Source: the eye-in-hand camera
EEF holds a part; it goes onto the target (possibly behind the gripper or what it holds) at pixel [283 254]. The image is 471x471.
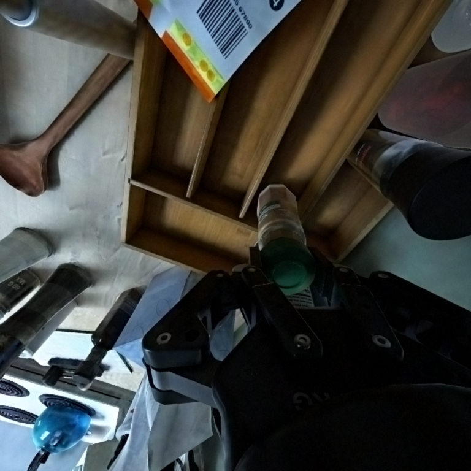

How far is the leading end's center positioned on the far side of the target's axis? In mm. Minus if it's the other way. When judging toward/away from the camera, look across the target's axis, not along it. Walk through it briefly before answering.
Leading end at (283, 261), target at (283, 254)
Gap along the axis ≈ 10.2 mm
Pushed straight on, it lands at (282, 252)
Its miss has a component of 1.9 px nearer to the camera
Scale that way ≈ 0.97 px/mm
Offset = 1.9 / 0.97 = 2.0 mm
=> -2.0

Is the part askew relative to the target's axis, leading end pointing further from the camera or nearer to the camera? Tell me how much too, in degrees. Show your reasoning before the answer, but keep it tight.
Leading end at (283, 261)
10 mm back along its center line: (285, 268)
If it were straight, that would be at (284, 270)
The difference has a component of 1.1 px nearer to the camera
At about 1.03 px/mm, that's 1.1 / 1.03 = 1.1 mm
Its back end leans asin(1.1 / 10) = 6° that way, so its leading end points further from the camera
=> further, 6°
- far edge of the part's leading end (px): (286, 281)
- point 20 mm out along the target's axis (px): (285, 271)
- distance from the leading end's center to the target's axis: 2.0 mm
